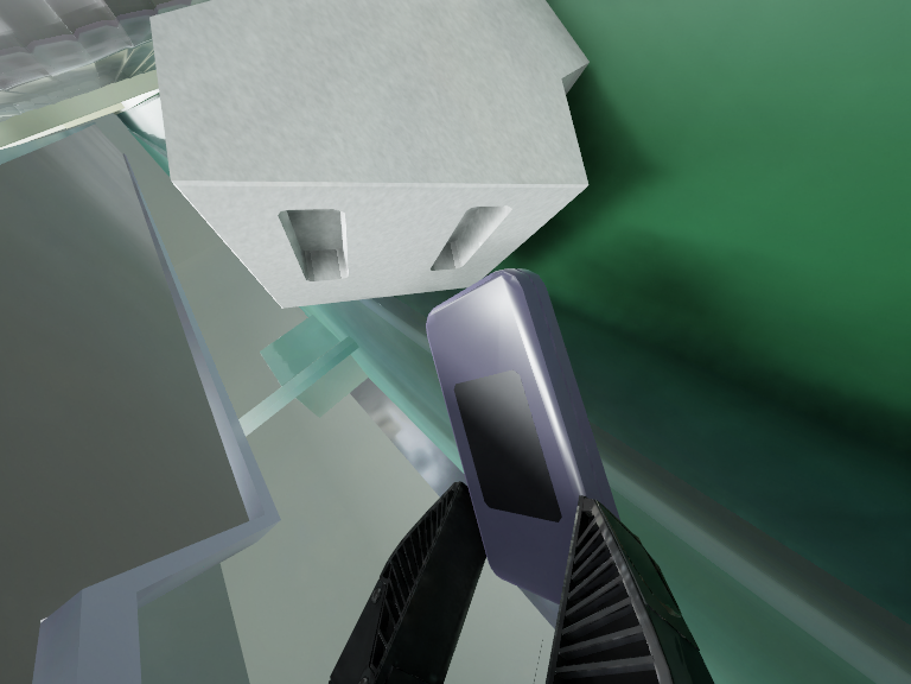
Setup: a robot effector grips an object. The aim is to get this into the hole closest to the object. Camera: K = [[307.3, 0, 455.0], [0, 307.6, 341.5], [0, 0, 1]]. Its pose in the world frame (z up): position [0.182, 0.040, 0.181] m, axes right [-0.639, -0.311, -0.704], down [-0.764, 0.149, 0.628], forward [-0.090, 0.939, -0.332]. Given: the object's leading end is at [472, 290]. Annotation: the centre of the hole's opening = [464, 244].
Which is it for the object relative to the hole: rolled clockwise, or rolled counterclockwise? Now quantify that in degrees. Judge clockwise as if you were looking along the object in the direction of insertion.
21° clockwise
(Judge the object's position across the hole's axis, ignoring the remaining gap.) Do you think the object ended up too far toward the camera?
Yes
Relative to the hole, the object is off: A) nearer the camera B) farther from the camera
A
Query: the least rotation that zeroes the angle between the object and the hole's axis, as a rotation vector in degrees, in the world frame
[-1, 3, -2]
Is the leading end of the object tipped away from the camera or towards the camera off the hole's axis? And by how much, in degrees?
1° away
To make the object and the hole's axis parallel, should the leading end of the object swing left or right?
Right
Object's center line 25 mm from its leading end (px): [490, 352]
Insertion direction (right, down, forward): [-0.20, -0.98, 0.09]
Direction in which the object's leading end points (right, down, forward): [-0.27, -0.96, 0.11]
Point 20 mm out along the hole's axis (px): [474, 292]
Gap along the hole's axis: 20.0 mm
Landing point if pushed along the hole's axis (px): [462, 241]
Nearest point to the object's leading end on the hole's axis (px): [474, 292]
